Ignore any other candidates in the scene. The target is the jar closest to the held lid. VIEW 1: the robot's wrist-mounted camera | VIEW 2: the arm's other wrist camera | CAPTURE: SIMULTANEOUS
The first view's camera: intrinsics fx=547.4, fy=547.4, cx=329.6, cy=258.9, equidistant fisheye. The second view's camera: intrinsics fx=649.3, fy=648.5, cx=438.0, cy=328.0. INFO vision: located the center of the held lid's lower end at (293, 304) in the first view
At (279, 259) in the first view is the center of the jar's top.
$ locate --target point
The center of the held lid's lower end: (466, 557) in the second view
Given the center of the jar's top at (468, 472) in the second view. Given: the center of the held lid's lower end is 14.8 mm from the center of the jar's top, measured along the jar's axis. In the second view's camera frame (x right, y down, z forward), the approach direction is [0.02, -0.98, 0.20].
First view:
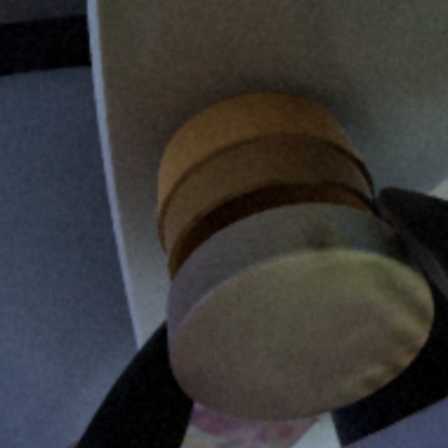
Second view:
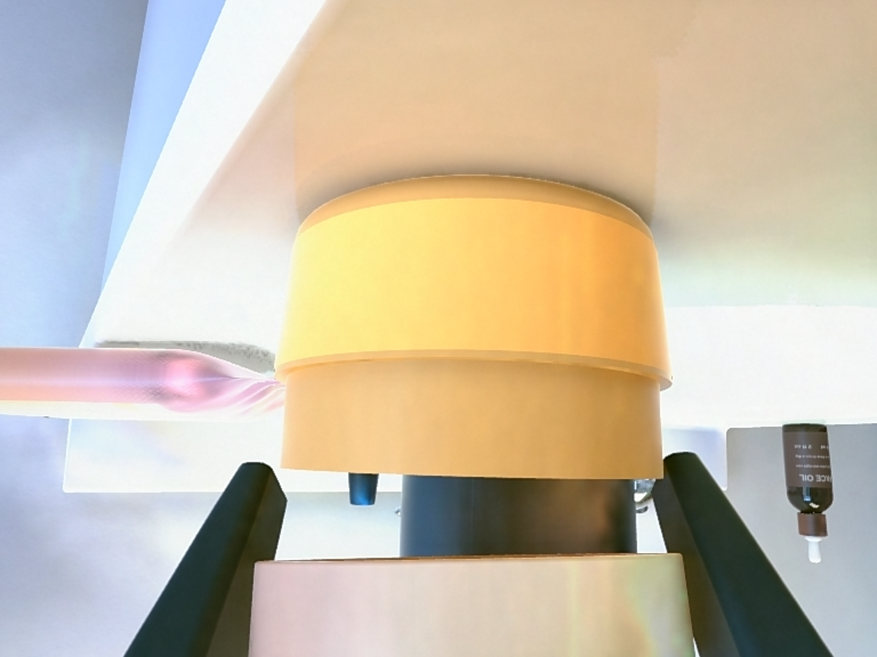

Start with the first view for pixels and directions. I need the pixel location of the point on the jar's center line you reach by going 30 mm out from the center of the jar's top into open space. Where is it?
(302, 346)
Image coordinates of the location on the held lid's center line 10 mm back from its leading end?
(301, 331)
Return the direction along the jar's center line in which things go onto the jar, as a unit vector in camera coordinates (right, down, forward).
[-0.26, -0.77, 0.59]
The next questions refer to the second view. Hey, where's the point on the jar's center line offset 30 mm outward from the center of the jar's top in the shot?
(465, 654)
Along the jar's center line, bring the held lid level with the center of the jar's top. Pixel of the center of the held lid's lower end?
(467, 471)
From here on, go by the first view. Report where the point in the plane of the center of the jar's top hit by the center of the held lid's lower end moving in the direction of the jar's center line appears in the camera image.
(282, 264)
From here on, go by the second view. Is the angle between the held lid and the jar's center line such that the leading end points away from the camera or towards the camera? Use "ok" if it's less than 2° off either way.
Away
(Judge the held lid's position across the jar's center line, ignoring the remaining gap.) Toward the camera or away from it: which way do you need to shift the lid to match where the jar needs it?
Toward
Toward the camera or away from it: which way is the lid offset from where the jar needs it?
Away
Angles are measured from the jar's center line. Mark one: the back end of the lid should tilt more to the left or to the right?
left
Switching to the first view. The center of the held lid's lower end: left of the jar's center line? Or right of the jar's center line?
Right
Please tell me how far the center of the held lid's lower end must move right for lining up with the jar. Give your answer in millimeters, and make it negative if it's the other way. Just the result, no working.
-1
